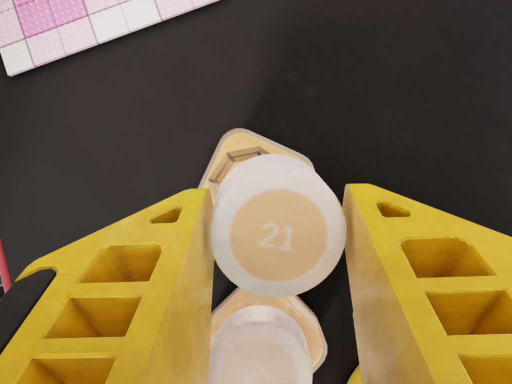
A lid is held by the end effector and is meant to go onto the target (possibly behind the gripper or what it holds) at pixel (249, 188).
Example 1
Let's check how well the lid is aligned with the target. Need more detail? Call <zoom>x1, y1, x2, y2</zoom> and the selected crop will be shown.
<zoom>140, 100, 380, 340</zoom>
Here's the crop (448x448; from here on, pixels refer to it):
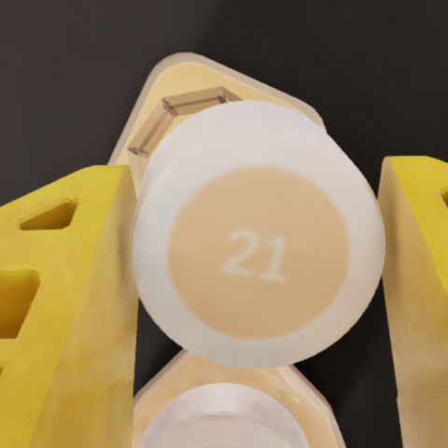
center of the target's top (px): (205, 165)
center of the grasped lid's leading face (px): (247, 207)
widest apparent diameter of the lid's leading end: 216 px
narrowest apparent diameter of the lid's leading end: 206 px
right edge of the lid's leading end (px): (354, 205)
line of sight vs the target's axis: 4°
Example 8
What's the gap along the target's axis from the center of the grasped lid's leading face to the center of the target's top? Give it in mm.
Unclear when looking along the axis: about 7 to 19 mm. A side view would settle it.
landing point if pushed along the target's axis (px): (247, 206)
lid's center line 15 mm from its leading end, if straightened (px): (246, 208)
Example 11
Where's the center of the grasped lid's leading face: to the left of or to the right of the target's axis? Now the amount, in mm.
right, 6.1 mm
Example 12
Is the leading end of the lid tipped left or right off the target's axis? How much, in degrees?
left, 4°
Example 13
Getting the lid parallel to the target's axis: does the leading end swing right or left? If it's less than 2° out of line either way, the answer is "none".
right
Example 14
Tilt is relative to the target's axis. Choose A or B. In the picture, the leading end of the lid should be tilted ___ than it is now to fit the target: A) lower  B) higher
A
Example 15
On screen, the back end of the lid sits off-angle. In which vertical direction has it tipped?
Down
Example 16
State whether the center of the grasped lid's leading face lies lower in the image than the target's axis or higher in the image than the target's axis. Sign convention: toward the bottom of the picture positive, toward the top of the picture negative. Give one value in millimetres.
+5.9
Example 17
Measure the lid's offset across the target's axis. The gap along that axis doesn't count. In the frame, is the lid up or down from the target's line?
It's down from the line in the frame.
